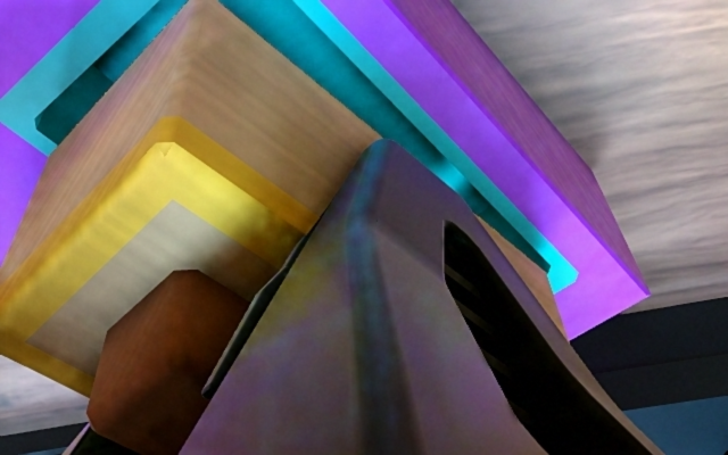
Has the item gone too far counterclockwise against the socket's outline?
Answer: Yes
